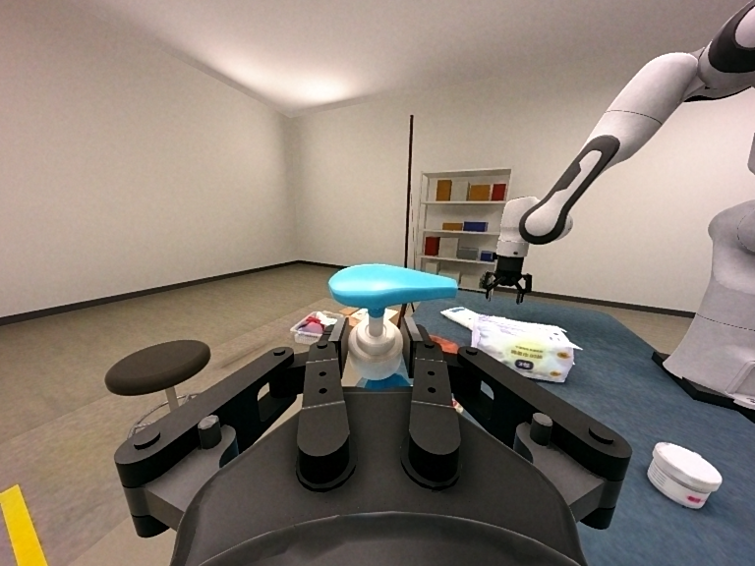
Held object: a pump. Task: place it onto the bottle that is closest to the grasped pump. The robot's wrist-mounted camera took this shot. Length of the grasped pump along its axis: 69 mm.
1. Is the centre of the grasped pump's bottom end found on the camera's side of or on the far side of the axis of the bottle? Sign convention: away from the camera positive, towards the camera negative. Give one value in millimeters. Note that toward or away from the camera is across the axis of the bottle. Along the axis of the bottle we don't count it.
13
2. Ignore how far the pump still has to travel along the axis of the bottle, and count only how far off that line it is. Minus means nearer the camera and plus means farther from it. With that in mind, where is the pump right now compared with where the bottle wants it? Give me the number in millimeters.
+13 mm
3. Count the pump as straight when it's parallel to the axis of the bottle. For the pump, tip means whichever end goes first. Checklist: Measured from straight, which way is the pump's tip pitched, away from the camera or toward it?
The tip is pitched 24° away from the camera.
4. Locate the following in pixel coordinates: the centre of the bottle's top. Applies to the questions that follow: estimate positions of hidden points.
(387, 386)
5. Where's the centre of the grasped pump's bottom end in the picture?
(375, 355)
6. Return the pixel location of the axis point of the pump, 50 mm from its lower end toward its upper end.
(376, 302)
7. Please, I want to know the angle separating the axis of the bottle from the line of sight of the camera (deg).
51°
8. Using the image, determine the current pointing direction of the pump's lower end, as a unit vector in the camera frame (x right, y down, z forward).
[-0.02, 0.77, 0.64]
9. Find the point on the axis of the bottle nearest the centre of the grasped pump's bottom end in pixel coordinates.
(388, 368)
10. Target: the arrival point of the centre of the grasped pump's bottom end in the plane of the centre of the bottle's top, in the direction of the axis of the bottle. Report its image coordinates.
(374, 372)
